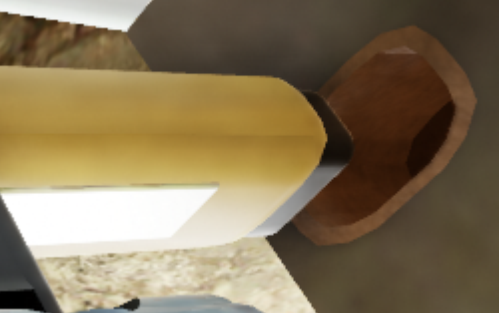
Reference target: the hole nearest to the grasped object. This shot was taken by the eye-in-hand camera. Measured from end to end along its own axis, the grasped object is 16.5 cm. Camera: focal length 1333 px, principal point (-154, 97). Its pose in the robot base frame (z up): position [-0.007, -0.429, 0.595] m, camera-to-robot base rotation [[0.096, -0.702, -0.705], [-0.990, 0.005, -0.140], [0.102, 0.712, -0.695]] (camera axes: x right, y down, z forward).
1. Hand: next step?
Shift the grasped object 1.7 mm up in the image and 4.6 mm toward the camera. Then guide it straight in.
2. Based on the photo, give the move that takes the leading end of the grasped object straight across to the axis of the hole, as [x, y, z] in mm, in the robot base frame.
[4.2, -2.1, 1.5]
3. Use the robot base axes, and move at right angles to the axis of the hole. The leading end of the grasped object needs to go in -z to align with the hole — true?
no
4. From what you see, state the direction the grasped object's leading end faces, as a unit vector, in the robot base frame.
[-0.32, -0.90, -0.29]
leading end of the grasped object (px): (298, 163)
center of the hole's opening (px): (365, 140)
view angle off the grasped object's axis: 38 degrees
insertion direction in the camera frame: [0.82, 0.01, 0.57]
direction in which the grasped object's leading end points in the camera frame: [0.83, 0.02, 0.55]
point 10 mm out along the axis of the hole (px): (283, 141)
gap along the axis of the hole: 2.1 mm
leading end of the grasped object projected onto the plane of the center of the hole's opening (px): (315, 163)
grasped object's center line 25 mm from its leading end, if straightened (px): (70, 169)
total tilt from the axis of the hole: 1 degree
